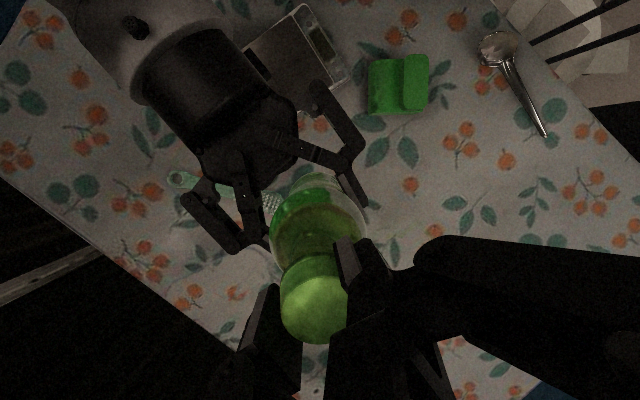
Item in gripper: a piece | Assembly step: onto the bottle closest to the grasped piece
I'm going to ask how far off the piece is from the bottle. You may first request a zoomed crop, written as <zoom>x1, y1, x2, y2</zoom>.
<zoom>240, 210, 380, 350</zoom>
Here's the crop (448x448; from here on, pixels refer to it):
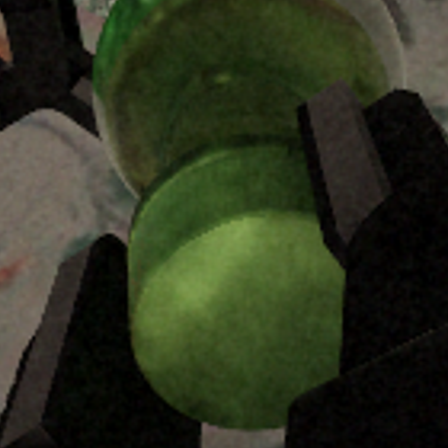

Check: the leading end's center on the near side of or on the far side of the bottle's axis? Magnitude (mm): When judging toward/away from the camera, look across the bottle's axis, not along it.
Near side, 2.6 mm

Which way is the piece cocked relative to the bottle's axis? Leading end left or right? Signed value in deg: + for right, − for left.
-7

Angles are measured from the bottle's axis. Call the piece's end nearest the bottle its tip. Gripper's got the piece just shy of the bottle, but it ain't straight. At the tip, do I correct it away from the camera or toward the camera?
Away

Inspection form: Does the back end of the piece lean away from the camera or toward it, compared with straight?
The back end leans 10° away from the camera.
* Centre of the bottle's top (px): (248, 199)
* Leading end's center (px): (249, 238)
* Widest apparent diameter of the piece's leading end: 243 px
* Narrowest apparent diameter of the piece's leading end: 202 px
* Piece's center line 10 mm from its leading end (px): (259, 290)
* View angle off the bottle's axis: 23°
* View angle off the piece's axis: 36°
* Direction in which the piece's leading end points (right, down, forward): [-0.12, -0.34, 0.93]
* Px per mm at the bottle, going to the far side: 6.6
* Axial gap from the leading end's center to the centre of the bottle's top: 18.3 mm
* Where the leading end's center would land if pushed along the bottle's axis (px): (250, 182)
